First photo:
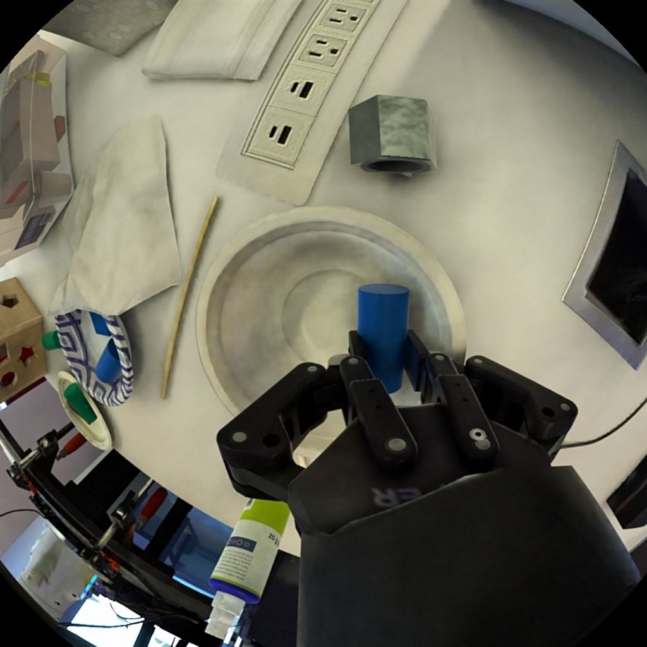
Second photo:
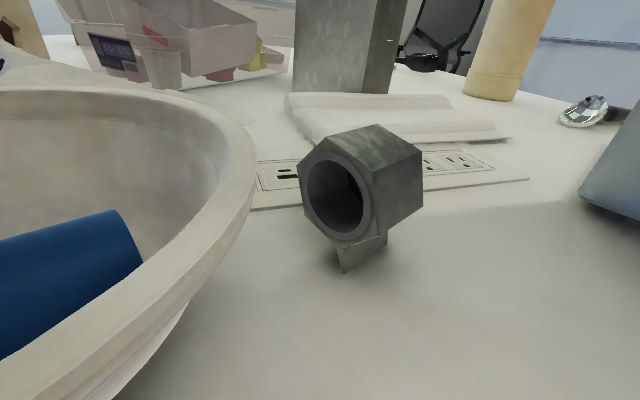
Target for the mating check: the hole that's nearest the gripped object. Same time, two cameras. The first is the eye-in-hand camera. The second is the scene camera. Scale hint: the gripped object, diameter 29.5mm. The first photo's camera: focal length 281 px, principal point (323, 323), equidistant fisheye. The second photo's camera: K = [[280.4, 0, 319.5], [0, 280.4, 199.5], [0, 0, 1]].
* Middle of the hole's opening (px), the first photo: (395, 166)
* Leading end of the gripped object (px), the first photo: (383, 288)
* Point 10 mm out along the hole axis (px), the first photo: (396, 184)
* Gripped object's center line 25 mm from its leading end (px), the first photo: (382, 330)
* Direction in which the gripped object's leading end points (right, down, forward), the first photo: [-0.03, -0.95, -0.33]
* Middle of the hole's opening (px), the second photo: (332, 197)
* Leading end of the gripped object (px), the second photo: (136, 260)
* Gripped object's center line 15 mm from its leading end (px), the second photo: (62, 289)
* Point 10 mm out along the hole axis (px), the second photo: (314, 205)
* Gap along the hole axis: 68 mm
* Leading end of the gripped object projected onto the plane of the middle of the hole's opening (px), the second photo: (321, 186)
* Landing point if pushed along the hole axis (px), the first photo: (383, 165)
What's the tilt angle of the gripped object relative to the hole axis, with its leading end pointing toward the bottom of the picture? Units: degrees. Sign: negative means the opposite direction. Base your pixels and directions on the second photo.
0
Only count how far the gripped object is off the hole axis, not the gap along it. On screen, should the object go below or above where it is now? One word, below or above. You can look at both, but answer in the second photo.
below
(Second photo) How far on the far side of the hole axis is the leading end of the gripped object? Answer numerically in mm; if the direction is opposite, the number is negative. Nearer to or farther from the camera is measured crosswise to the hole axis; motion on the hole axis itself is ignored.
4
